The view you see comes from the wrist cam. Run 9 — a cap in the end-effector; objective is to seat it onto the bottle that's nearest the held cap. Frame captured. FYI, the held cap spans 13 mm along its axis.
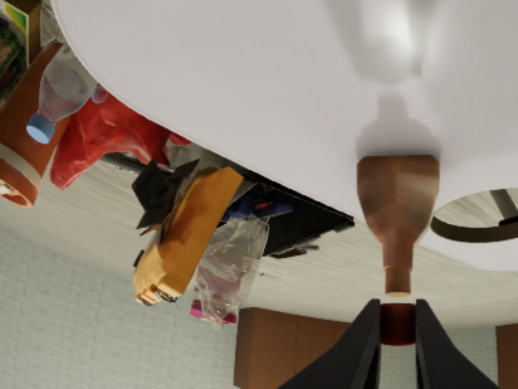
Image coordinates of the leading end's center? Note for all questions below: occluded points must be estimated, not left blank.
[398, 303]
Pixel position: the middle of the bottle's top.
[398, 294]
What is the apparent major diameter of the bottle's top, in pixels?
26
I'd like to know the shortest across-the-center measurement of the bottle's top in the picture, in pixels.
5
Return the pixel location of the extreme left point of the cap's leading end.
[378, 303]
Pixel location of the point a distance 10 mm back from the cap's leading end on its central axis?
[397, 333]
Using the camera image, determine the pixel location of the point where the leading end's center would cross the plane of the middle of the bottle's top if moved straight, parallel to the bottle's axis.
[398, 289]
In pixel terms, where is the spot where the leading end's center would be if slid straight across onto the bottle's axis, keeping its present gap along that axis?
[398, 308]
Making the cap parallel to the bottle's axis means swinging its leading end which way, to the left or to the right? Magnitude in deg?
0.1° left
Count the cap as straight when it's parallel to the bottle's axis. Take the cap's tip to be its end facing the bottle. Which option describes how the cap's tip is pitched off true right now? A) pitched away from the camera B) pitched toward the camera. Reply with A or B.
B
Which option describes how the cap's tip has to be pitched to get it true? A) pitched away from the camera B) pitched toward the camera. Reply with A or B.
A
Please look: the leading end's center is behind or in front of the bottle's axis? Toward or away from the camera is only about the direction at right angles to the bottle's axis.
in front
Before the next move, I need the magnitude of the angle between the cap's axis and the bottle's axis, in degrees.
11.6
